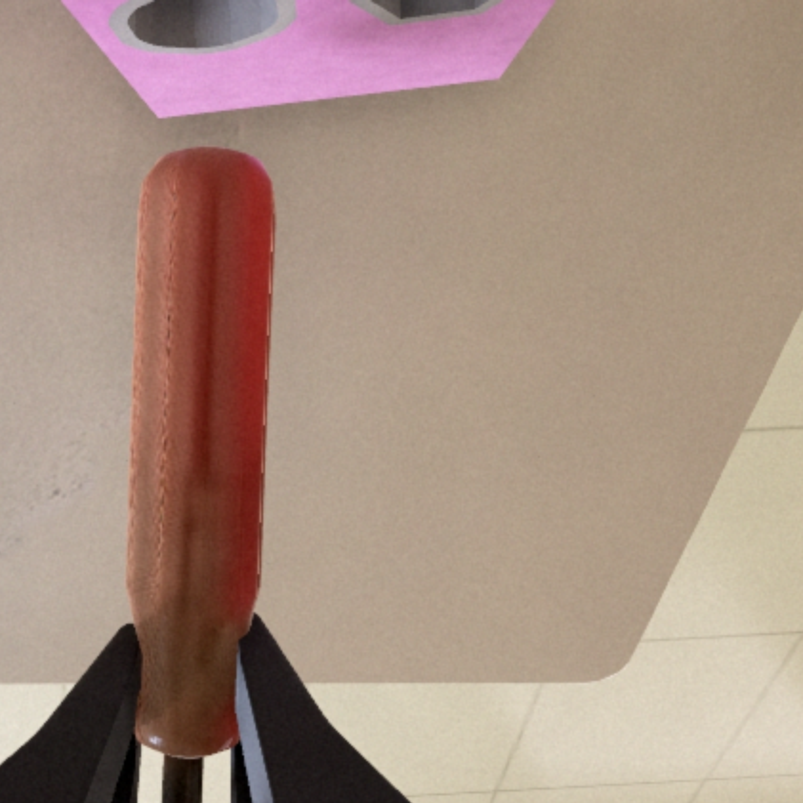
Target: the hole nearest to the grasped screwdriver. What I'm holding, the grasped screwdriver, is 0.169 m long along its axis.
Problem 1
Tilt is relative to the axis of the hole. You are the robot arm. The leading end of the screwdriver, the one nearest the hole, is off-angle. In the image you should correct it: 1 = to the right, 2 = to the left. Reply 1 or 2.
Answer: 2

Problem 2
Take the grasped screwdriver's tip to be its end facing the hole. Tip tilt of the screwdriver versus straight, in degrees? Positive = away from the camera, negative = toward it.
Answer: +7.6°

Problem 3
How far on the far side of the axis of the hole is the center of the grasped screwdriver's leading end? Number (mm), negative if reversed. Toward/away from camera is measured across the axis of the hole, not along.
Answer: -0.2
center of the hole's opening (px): (203, 20)
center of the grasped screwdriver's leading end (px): (210, 152)
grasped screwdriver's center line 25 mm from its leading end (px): (203, 345)
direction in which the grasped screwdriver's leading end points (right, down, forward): [0.04, -1.00, -0.04]
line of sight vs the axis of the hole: 70.1 degrees
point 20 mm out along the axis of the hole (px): (214, 184)
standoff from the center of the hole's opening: 16.0 mm
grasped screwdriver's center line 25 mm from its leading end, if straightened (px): (223, 346)
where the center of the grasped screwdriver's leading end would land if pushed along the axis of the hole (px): (201, 20)
